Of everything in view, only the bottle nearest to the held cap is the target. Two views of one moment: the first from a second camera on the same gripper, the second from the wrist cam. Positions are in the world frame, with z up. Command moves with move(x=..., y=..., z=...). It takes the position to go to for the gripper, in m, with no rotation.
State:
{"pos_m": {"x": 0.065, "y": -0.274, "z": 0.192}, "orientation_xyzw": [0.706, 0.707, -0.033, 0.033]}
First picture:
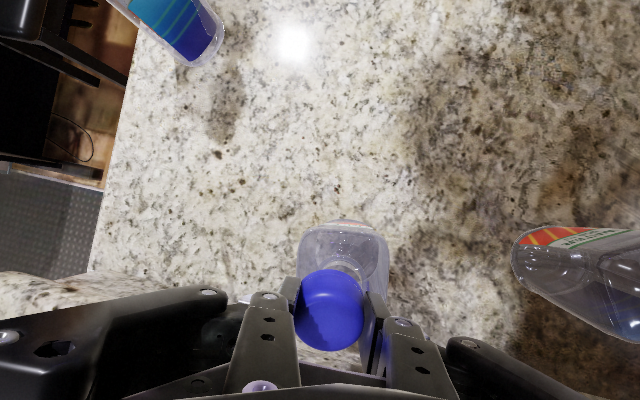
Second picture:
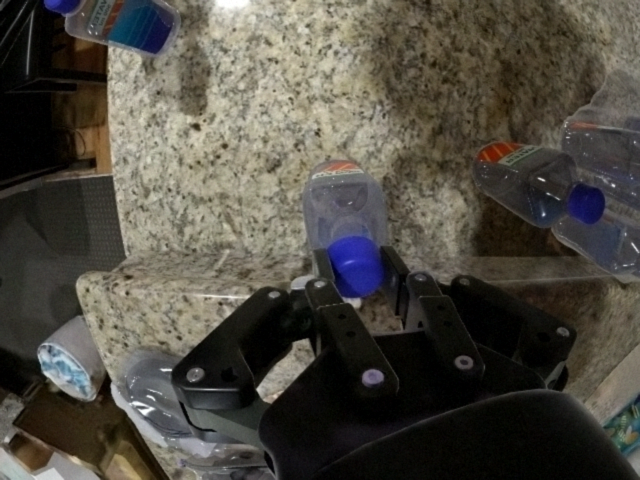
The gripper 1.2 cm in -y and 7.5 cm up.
move(x=0.065, y=-0.286, z=0.267)
